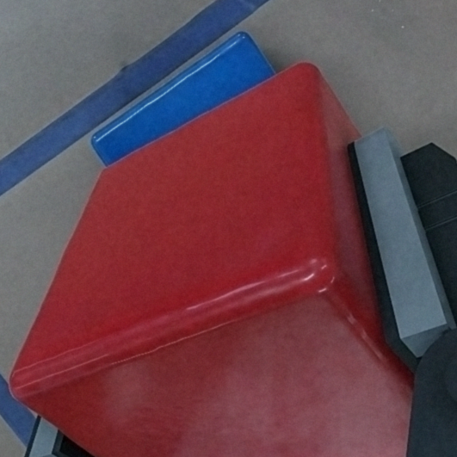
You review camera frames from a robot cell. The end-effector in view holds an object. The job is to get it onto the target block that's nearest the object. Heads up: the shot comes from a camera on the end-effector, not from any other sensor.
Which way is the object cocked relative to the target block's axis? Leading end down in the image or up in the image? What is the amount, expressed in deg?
up, 27 degrees

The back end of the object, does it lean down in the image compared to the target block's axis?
yes
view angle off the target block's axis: 10 degrees

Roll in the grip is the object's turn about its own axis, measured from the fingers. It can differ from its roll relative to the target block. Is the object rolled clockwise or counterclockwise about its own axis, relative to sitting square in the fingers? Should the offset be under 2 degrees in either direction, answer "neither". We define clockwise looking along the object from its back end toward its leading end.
neither
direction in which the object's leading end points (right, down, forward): [0.10, -0.56, 0.82]
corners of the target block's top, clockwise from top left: (85,142), (244,29), (355,191), (197,296)

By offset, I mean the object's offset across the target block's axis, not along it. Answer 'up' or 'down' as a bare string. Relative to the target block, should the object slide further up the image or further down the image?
up

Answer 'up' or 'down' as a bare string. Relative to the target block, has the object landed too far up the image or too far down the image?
down
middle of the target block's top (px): (220,167)
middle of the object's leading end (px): (263,201)

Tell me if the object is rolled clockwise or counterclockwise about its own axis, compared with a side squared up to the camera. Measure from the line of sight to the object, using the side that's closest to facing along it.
counterclockwise

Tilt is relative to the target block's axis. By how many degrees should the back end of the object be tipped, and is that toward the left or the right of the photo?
4°, toward the right.

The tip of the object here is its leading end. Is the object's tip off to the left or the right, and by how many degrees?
The right, 4°

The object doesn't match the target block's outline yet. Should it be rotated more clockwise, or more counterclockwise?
It should be rotated more counterclockwise.

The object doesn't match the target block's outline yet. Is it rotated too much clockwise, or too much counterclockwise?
It's rotated too much clockwise.

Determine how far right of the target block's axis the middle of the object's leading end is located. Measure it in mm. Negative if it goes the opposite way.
9.6

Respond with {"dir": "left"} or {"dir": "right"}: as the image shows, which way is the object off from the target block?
{"dir": "right"}
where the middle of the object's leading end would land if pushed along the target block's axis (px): (258,176)
